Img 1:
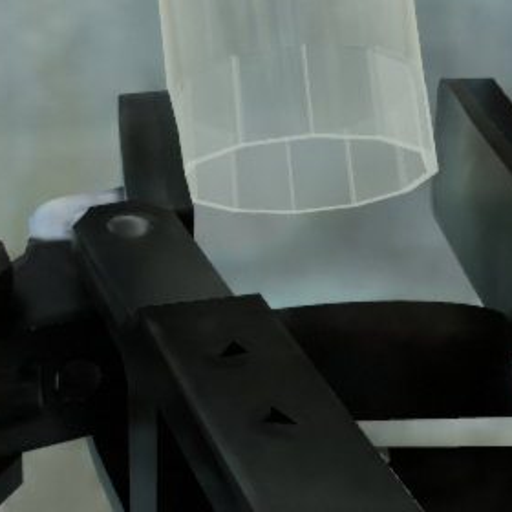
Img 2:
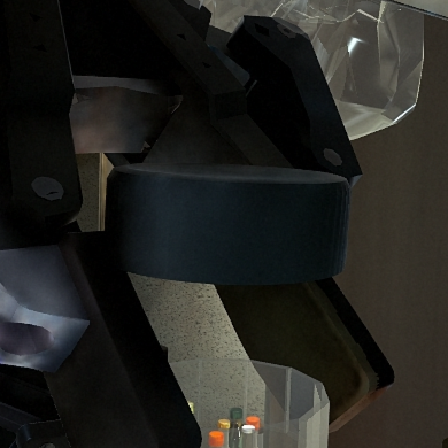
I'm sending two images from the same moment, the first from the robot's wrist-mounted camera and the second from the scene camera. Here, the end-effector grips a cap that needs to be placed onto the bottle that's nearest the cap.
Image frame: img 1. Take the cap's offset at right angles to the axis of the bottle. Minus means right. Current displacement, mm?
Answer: -2.5 mm

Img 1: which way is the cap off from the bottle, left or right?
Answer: right

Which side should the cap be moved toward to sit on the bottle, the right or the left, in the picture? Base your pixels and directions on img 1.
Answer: left

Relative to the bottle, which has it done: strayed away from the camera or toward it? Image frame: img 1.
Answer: toward
